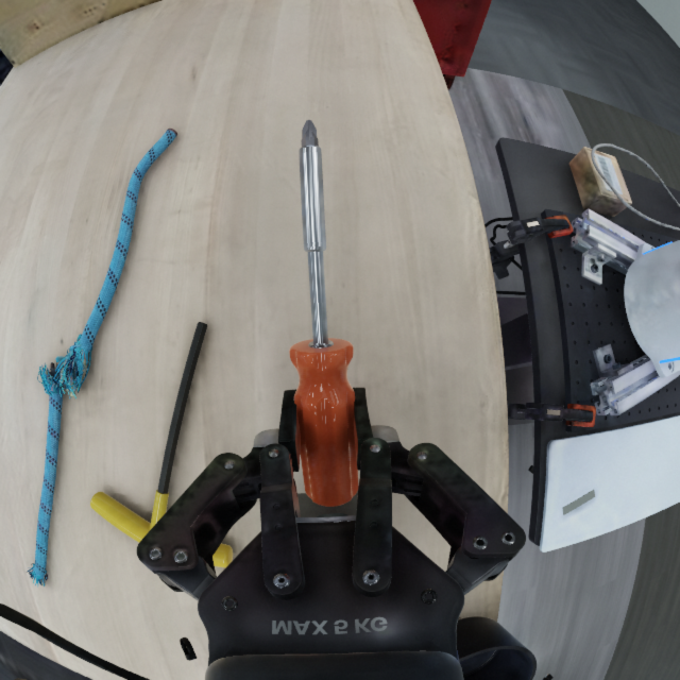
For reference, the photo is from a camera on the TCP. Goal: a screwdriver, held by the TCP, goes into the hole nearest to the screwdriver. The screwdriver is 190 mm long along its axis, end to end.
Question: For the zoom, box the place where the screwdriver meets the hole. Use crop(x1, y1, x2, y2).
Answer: crop(180, 250, 490, 560)
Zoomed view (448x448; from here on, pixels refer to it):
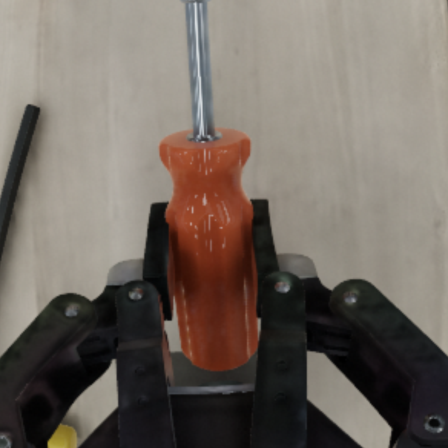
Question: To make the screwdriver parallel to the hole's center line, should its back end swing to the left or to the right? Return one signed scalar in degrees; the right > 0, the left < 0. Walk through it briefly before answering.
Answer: Leading end at (220, 351)
50 mm back along its center line: (211, 237)
If it were straight, that would be at (208, 238)
The difference has a component of 2.7 px to the right
At about 2.93 px/mm, that's 2.7 / 2.93 = 0.9 mm
Its back end leans asin(0.9 / 50) = 1° that way, so its leading end points to the left
Answer: -1
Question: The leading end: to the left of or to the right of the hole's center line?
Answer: Right
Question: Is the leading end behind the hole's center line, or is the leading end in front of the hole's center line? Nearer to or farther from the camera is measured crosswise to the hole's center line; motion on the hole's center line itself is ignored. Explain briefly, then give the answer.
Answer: Leading end at (220, 351), hole at (221, 407)
Gap along the axis ≈ 10.8 mm
Pushed straight in, it lands at (222, 372)
Its miss has a component of 34.6 px away from the viewer
Scale that way ≈ 1.73 px/mm
Offset = 34.6 / 1.73 = 20.0 mm
Answer: Behind
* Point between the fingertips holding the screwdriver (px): (211, 221)
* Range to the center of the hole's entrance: 19.4 cm
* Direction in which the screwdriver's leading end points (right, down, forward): [0.05, 0.97, 0.24]
